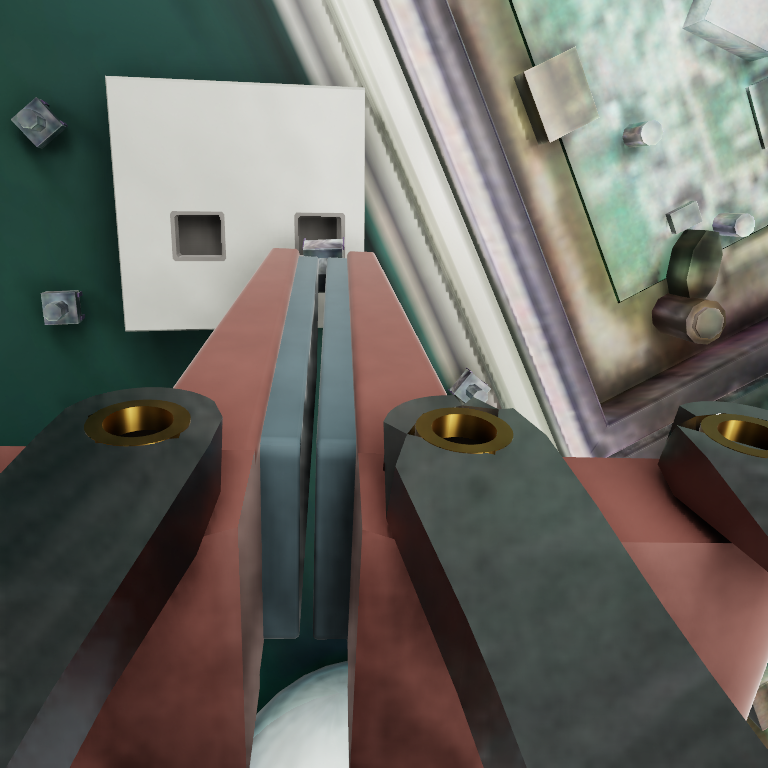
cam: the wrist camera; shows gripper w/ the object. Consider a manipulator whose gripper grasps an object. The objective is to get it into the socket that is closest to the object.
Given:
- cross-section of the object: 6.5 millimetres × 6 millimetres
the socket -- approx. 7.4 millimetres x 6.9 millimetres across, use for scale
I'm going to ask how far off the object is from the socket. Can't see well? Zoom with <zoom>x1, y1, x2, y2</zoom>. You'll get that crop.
<zoom>260, 180, 390, 310</zoom>
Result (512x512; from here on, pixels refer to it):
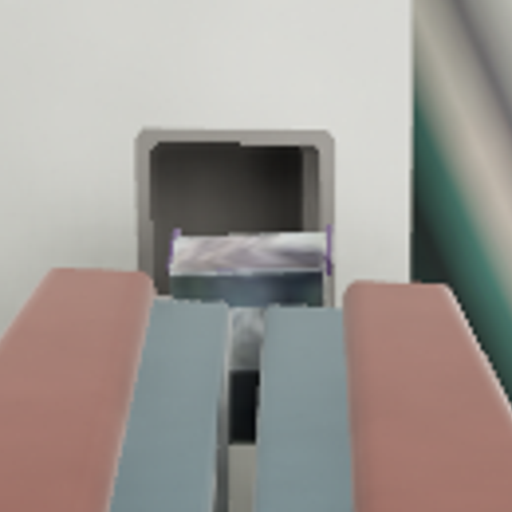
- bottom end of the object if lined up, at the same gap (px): (255, 231)
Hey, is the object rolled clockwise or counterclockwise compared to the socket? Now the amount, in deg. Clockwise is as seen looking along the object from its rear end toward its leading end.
4° counterclockwise
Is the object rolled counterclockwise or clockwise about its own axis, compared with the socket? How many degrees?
4° counterclockwise
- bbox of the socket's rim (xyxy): [150, 142, 320, 304]
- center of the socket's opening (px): (236, 224)
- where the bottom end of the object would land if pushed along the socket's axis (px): (238, 276)
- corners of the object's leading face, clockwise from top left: (173, 229), (332, 224), (339, 342), (184, 347)
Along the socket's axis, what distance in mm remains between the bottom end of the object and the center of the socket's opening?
Unclear when looking along the axis: about 1 to 15 mm. A side view would help.
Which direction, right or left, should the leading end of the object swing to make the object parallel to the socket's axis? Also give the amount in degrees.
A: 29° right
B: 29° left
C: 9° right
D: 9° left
D
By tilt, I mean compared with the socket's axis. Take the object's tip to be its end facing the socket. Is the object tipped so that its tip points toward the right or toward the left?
Its tip points toward the right.
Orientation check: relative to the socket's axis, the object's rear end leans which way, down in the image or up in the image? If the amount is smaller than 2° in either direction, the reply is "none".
down
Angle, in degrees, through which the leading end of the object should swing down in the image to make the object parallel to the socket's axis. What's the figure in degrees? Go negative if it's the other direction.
22
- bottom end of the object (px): (257, 286)
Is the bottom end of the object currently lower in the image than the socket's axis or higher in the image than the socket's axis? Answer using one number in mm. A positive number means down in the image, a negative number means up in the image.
2
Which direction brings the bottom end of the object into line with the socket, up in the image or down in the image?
up
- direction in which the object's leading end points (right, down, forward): [-0.02, -0.59, 0.81]
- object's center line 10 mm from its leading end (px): (245, 400)
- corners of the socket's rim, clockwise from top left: (150, 142), (320, 144), (320, 304), (153, 304)
